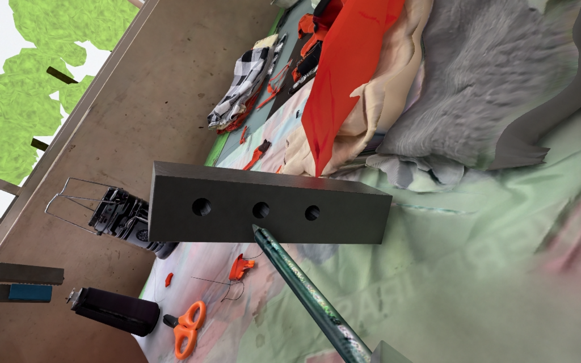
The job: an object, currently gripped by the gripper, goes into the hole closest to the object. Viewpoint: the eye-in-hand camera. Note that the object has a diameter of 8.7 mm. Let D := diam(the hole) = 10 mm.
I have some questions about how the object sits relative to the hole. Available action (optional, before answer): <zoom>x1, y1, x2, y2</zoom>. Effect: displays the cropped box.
<zoom>210, 170, 310, 270</zoom>
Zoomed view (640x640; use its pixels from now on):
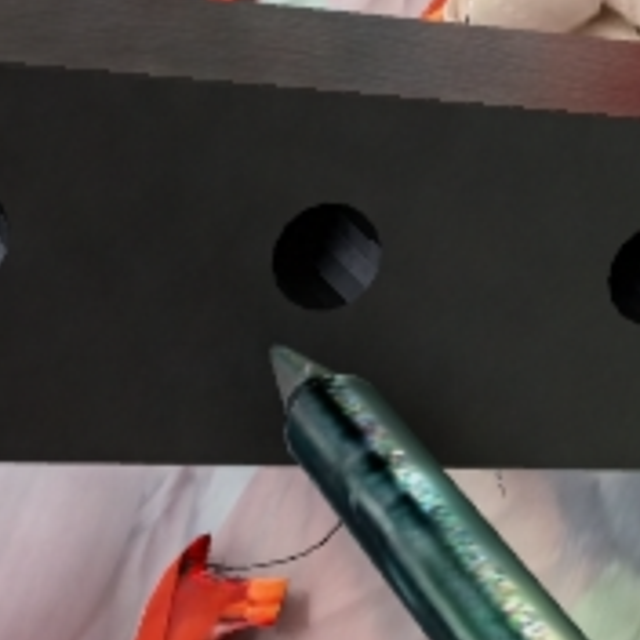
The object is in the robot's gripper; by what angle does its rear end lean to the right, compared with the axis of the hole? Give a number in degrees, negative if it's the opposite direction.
+4
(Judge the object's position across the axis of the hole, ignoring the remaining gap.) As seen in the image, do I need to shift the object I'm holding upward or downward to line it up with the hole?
upward
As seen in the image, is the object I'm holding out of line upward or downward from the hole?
downward
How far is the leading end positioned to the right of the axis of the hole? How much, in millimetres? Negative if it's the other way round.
-5
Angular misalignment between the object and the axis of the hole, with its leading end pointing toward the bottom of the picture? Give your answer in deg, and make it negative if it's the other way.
-6
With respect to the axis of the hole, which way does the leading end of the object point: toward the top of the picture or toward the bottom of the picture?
Up
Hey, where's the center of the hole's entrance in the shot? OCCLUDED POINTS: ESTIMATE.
[326, 257]
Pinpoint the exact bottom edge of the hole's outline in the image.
[328, 311]
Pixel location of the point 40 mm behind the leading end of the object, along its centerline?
[459, 579]
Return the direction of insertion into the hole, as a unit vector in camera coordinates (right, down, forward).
[-0.38, -0.24, 0.89]
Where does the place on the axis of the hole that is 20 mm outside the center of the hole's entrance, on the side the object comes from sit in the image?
[401, 335]
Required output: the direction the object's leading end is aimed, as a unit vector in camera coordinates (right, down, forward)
[-0.44, -0.33, 0.84]
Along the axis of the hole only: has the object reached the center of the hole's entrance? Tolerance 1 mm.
Yes
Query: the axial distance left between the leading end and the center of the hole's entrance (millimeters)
0 mm
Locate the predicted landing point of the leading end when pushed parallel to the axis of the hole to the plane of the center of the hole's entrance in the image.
[272, 344]
